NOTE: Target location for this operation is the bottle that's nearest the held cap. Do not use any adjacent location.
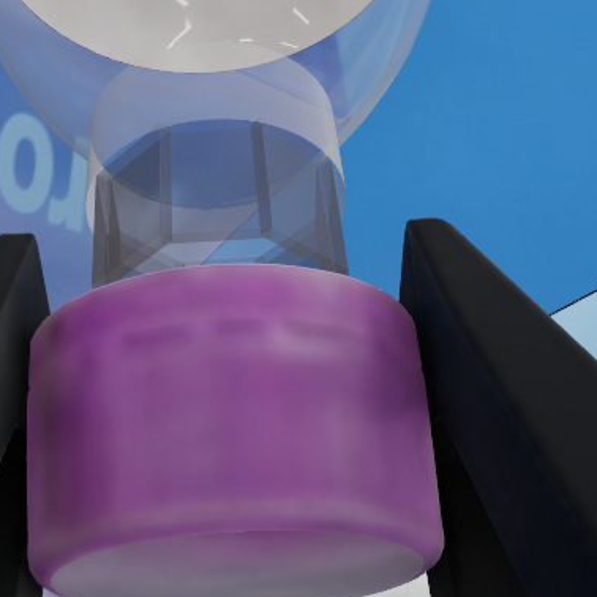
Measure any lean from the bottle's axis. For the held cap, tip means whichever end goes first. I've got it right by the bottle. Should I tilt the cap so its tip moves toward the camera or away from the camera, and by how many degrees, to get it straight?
Tip away from the camera, 10°
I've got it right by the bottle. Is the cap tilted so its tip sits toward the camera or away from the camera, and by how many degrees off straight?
Tip toward the camera, 10°
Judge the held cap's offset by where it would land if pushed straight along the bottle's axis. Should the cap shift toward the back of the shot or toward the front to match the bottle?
Toward the back
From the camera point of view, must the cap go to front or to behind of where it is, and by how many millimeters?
To behind, 10.6 mm
